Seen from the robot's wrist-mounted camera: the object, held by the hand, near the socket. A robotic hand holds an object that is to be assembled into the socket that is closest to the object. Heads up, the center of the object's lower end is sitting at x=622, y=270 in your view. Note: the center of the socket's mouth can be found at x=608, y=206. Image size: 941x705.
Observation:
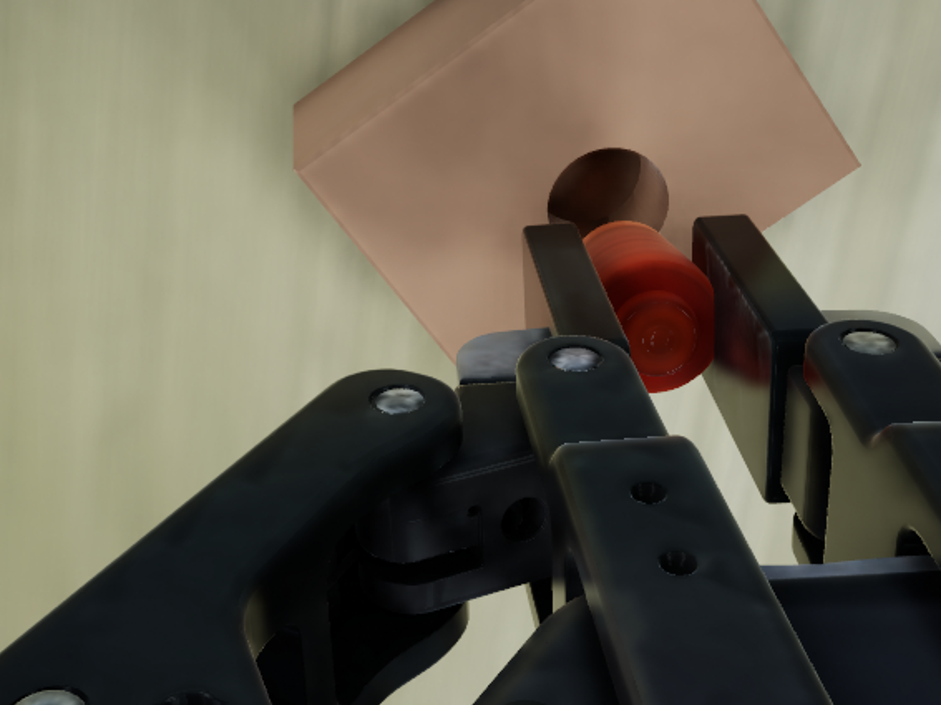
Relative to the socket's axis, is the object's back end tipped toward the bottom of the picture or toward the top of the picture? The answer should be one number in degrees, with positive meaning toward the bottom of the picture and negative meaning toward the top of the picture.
-6
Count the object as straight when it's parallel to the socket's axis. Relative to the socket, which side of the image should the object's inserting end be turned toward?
Left
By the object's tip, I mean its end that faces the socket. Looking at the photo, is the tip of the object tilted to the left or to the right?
To the right.
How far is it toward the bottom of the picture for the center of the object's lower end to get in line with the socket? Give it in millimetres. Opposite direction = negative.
-6.2
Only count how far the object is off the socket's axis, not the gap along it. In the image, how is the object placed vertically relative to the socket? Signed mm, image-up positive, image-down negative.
-6.2 mm
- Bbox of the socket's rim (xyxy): [547, 147, 668, 262]
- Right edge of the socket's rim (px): x=668, y=204
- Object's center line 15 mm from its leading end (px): x=640, y=305
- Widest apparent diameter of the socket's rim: 124 px
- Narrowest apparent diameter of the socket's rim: 111 px
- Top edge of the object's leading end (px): x=624, y=219
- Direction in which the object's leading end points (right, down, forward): [0.02, -0.24, 0.97]
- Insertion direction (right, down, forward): [-0.06, -0.34, 0.94]
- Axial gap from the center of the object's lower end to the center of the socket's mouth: 10.7 mm
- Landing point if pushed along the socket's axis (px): x=605, y=242
